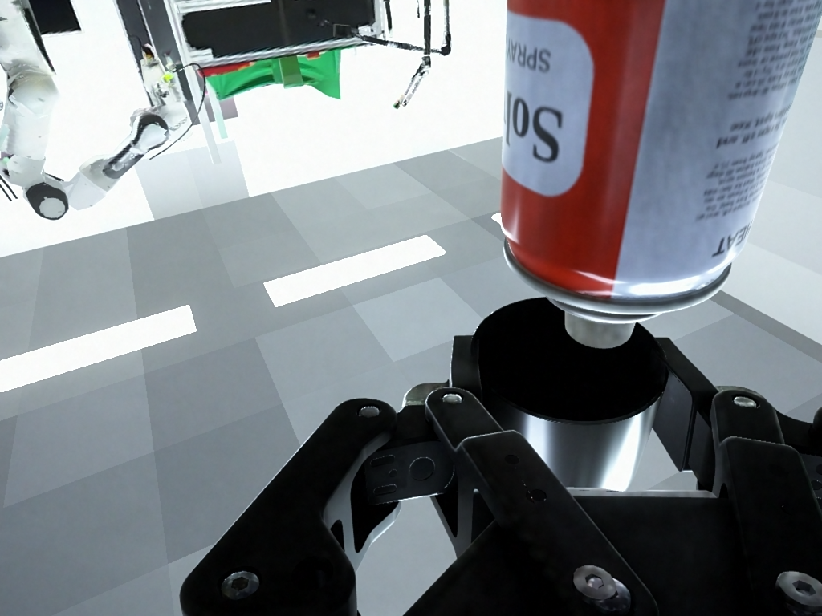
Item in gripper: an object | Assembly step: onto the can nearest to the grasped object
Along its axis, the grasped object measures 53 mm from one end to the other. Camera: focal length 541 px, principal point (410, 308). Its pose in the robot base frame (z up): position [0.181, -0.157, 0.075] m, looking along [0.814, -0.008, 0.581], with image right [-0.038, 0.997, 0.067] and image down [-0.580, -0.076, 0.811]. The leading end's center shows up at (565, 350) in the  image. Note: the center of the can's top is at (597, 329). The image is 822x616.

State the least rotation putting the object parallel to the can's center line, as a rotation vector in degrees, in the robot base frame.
[-1, -1, 0]
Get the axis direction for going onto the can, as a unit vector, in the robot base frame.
[0.00, 0.00, -1.00]
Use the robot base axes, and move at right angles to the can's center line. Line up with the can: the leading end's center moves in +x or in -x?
-x
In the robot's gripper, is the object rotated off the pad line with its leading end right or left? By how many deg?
Left, 0.2 degrees
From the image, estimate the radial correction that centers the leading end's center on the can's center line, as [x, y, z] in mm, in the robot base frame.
[-2.6, 6.8, 0.0]
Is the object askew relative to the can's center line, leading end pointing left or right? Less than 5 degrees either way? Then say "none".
none
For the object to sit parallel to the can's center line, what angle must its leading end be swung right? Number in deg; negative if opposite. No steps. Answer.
-1.0
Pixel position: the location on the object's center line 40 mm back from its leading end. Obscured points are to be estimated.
(551, 445)
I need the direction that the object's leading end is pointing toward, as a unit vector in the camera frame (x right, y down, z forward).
[-0.05, -0.80, -0.59]
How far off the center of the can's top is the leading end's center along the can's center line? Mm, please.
8.8 mm
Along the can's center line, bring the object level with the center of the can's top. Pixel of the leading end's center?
(569, 325)
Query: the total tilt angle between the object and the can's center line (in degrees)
1.1 degrees
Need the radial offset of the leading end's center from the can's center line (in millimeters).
7.2 mm
